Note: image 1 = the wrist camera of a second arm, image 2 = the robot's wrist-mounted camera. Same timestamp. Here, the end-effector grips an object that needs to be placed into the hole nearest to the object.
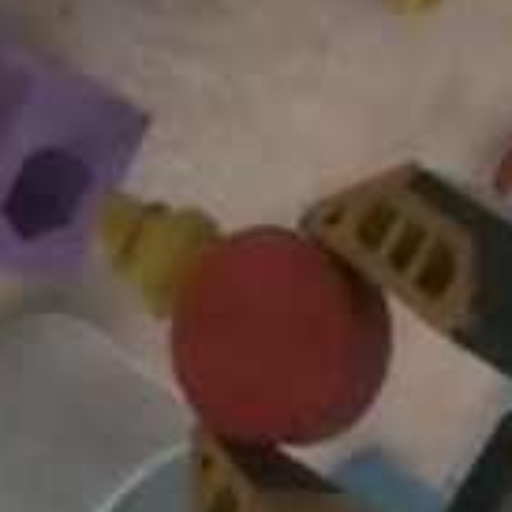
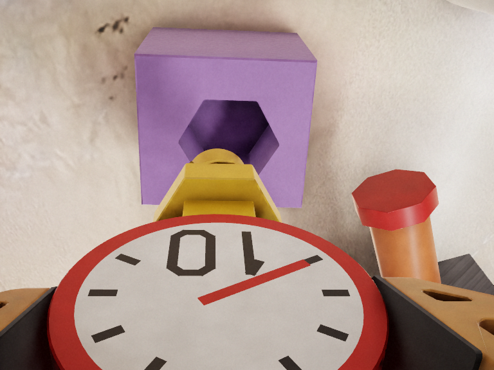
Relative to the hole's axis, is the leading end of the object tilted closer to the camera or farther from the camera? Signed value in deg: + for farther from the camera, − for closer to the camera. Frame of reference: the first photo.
-0.6
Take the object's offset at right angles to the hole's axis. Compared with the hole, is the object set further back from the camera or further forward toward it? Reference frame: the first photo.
Further forward
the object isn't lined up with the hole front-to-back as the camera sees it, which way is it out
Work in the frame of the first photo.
forward, toward the camera
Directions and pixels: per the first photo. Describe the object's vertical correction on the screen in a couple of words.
Move it down
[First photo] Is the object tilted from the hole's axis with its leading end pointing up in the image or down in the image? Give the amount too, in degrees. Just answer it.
0.7° up
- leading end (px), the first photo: (106, 213)
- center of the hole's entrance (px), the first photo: (48, 190)
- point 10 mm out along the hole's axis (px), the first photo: (74, 208)
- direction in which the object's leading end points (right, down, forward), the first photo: [-0.64, -0.57, 0.51]
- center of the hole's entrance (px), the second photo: (229, 143)
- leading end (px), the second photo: (217, 172)
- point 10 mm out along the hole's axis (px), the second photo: (229, 157)
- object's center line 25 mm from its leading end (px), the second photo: (218, 221)
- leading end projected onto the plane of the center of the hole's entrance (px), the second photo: (217, 144)
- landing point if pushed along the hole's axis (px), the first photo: (53, 178)
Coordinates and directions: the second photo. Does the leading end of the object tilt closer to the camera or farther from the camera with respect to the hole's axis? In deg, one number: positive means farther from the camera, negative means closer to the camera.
0.4
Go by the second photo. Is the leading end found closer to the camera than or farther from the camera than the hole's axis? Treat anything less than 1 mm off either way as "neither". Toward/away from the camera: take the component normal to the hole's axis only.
neither
